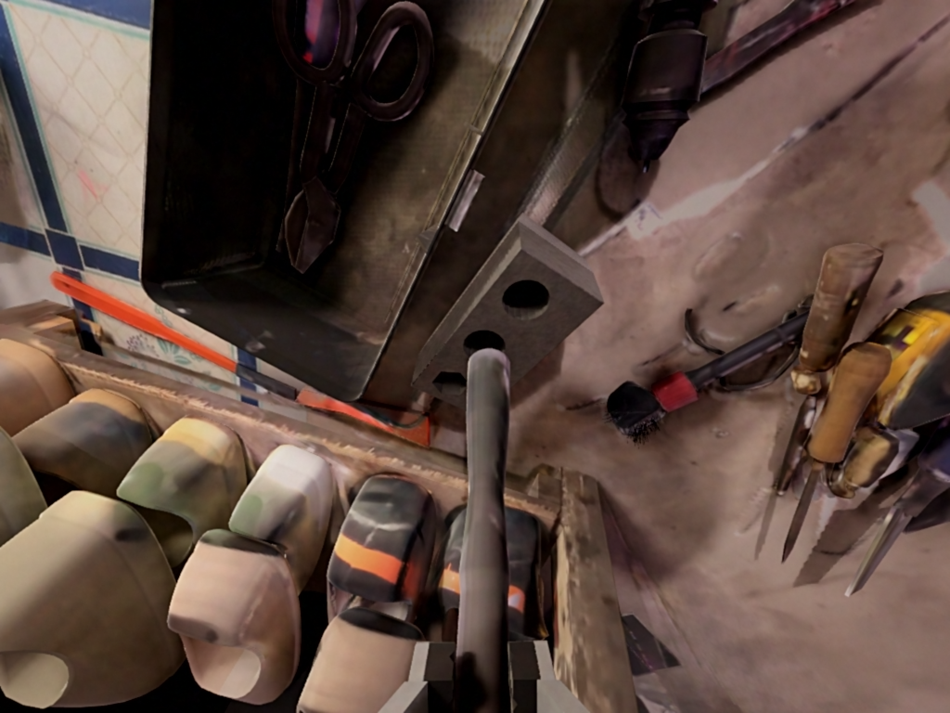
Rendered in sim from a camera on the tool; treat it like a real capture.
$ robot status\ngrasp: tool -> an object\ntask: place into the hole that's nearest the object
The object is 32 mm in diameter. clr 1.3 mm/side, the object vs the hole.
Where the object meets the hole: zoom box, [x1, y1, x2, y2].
[350, 280, 550, 480]
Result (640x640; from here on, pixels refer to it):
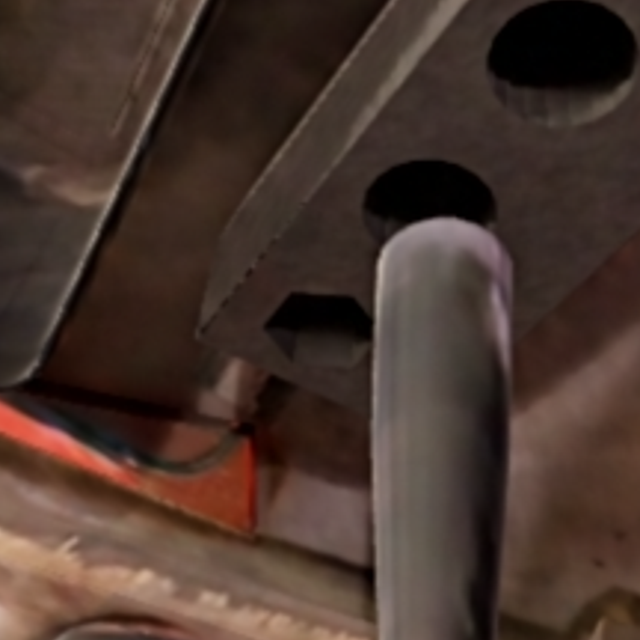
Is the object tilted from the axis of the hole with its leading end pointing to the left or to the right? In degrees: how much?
0°
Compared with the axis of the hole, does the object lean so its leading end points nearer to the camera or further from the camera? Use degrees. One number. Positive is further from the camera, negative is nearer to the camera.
2
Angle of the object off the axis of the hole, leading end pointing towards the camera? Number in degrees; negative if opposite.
-2
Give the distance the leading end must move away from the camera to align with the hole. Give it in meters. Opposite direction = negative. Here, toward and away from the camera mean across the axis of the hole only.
0.0002
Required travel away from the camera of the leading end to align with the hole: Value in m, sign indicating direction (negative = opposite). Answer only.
0.0002
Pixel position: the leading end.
(445, 247)
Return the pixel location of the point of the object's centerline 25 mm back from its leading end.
(444, 318)
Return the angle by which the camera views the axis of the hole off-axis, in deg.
41
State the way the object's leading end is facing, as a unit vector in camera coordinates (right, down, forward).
[0.04, -0.65, 0.76]
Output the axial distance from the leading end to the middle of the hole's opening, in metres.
0.0131
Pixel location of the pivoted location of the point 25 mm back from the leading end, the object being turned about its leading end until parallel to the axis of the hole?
(443, 321)
